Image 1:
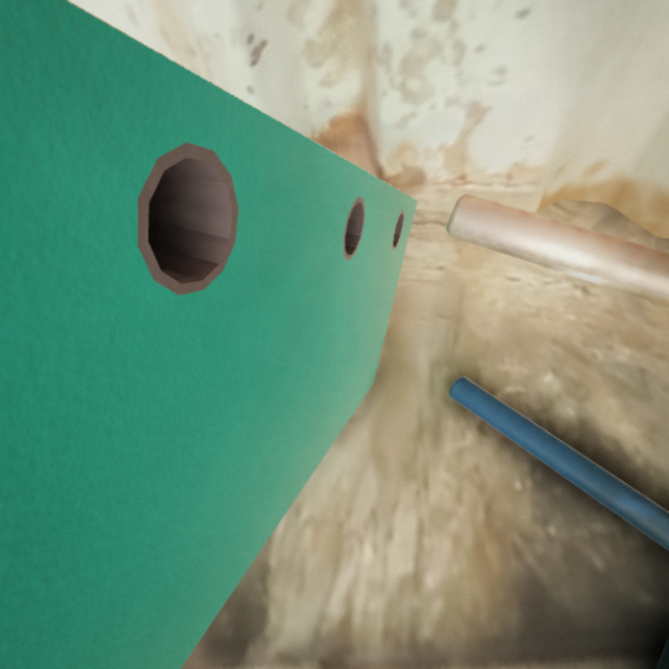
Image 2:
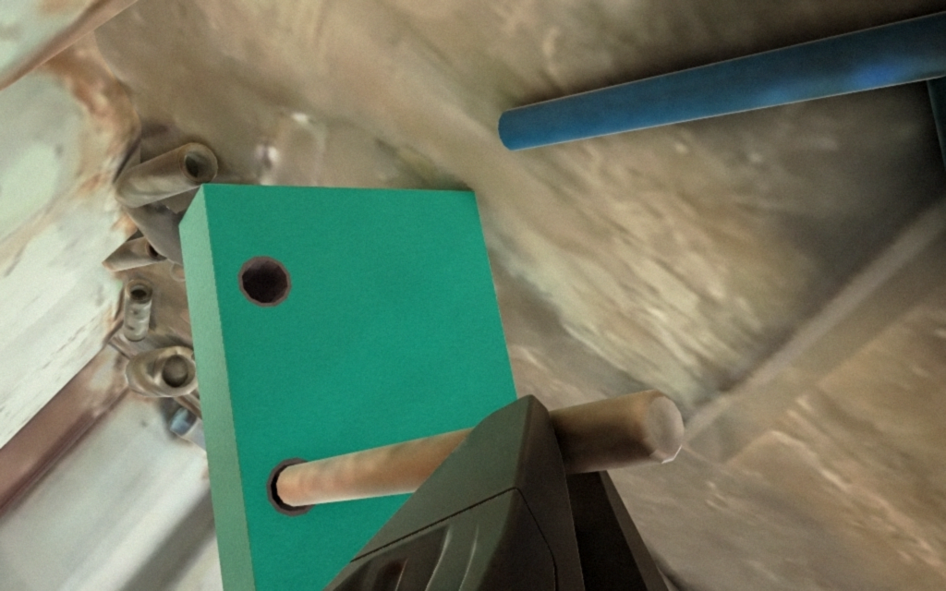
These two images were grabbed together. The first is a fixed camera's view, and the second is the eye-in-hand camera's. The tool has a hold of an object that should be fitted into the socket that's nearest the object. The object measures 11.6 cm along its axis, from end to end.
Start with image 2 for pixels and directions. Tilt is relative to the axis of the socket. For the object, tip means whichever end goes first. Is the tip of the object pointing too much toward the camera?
Yes
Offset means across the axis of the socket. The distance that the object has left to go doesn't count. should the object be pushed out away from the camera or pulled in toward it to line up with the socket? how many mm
pushed out away from the camera, 8.0 mm
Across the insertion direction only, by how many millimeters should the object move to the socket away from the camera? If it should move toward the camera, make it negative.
+8.0 mm
